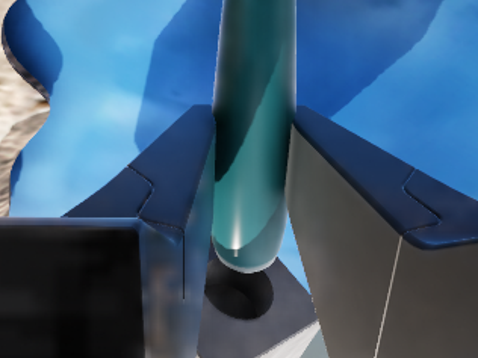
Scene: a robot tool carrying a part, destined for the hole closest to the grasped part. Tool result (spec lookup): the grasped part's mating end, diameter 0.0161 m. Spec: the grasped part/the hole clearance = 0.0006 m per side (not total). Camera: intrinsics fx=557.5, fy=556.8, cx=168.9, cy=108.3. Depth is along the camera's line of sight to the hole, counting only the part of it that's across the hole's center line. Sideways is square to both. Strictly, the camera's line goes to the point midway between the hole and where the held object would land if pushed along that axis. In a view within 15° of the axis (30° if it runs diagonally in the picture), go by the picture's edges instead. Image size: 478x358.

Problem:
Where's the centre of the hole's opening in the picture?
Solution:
(237, 285)

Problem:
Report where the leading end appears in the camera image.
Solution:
(245, 253)

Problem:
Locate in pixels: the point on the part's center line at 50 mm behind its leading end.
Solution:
(256, 56)

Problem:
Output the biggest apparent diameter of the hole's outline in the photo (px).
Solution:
76 px

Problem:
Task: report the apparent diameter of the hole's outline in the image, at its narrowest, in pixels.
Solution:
59 px

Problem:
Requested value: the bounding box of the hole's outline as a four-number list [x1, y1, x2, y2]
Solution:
[201, 255, 273, 319]

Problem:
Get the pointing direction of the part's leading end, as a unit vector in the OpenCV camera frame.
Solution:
[0.04, 0.82, 0.57]

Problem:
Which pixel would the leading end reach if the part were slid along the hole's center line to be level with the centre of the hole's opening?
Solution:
(230, 286)

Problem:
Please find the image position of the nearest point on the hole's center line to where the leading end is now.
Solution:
(253, 253)

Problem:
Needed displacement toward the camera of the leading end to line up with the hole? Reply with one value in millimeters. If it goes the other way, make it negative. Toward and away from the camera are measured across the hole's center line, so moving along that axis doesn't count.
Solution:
-1

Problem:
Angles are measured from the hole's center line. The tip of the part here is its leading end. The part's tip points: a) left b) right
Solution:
b

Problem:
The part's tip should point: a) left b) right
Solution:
a
